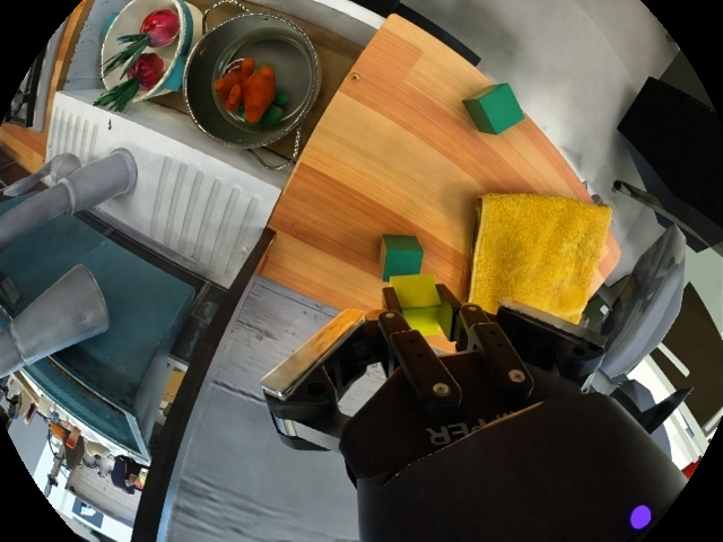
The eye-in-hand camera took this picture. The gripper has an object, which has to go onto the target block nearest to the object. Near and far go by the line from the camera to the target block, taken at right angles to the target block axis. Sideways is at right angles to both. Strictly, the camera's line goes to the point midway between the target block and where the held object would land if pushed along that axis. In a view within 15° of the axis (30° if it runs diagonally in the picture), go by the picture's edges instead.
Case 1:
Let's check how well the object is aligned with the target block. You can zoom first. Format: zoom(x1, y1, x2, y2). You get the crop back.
zoom(330, 230, 450, 350)
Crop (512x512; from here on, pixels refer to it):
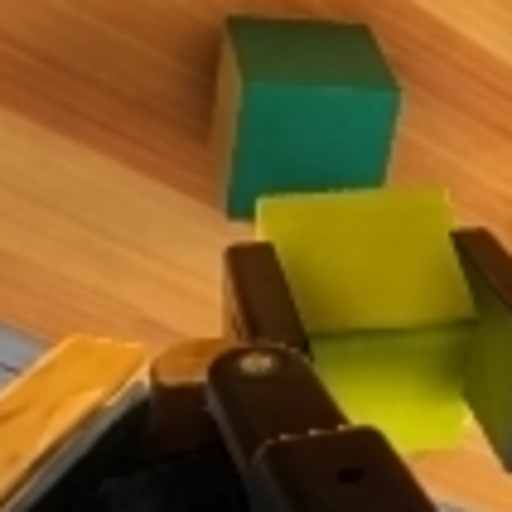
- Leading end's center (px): [346, 258]
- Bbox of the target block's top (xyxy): [224, 81, 406, 227]
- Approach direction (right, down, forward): [-0.04, -0.53, 0.85]
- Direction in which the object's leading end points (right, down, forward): [-0.03, -0.63, 0.78]
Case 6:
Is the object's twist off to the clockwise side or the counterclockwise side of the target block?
counterclockwise
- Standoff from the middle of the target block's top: 28.3 mm
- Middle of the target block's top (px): [313, 157]
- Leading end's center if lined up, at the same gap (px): [344, 249]
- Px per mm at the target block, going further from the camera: 4.6
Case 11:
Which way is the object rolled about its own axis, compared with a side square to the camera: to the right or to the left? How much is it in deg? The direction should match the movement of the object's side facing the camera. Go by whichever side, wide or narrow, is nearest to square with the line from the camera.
13° right
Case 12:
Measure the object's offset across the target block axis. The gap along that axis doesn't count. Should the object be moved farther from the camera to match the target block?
No
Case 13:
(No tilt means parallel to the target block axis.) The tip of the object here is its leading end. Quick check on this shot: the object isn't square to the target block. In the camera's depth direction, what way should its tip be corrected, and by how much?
Away from the camera, 6°
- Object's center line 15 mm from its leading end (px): [362, 325]
